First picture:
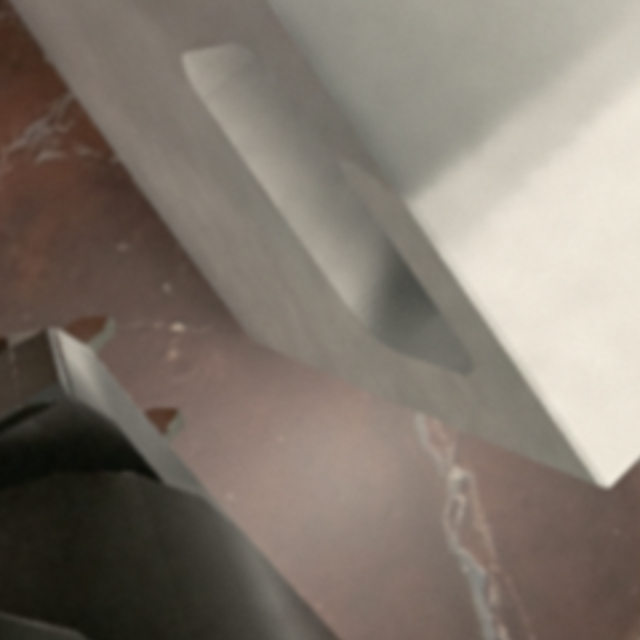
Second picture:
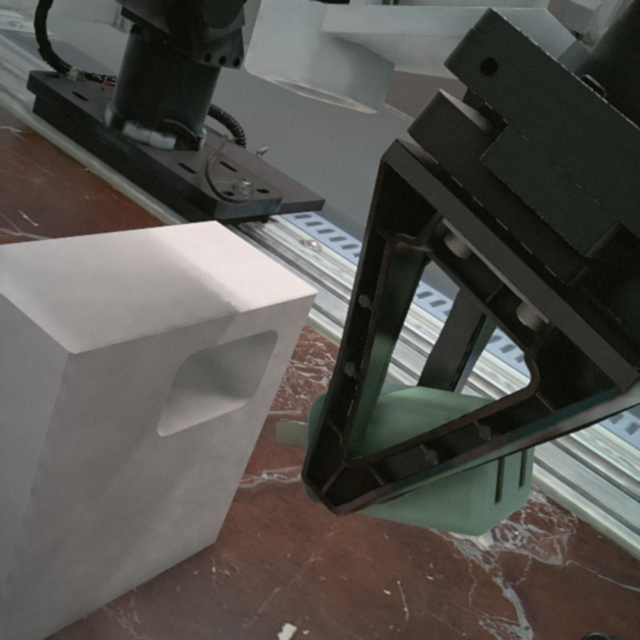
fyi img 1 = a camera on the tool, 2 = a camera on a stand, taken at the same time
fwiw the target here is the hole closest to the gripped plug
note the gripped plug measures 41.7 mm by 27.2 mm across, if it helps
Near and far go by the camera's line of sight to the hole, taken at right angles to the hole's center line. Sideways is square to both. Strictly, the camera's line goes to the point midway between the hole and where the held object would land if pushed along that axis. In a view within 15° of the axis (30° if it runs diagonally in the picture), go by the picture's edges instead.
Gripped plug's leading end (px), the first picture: [134, 365]
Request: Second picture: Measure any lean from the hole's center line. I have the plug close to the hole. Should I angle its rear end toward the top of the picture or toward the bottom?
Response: Bottom
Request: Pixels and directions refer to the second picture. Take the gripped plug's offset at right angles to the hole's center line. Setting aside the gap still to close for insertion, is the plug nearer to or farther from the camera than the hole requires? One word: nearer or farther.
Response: nearer
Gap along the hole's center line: 25.8 mm
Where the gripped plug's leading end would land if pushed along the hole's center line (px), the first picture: [329, 210]
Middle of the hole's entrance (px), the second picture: [220, 381]
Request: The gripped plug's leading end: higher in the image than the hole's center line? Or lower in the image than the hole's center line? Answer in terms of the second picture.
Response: Higher
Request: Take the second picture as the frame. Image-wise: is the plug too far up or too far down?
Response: Too far up
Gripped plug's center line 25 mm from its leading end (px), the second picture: [373, 442]
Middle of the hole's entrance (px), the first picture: [322, 212]
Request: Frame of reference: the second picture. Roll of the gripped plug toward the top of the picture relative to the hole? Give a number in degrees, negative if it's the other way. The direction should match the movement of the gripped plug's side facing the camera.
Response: 10
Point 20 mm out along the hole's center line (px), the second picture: [272, 421]
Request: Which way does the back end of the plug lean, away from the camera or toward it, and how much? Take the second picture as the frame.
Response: Toward the camera, 12 degrees.
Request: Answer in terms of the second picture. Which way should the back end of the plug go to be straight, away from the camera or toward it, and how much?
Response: Away from the camera, 12 degrees.
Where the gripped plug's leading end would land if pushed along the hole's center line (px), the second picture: [222, 373]
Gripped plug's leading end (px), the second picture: [289, 426]
